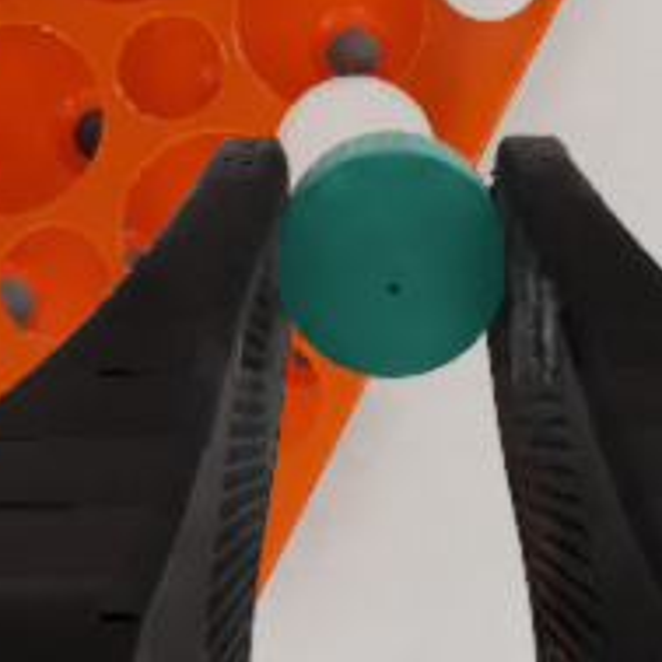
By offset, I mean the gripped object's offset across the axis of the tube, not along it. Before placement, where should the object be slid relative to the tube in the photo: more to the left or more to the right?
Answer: It should be slid more to the left.
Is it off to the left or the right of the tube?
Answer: right
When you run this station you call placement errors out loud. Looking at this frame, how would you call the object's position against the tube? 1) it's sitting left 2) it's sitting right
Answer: 2
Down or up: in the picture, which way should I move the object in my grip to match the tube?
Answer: up
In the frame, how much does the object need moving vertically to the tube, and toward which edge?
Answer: 8 mm, toward the top edge
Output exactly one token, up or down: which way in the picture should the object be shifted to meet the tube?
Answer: up
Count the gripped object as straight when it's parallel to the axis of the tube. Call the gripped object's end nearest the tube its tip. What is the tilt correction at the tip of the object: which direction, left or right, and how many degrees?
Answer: Right, 4°
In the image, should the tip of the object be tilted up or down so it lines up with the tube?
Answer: down
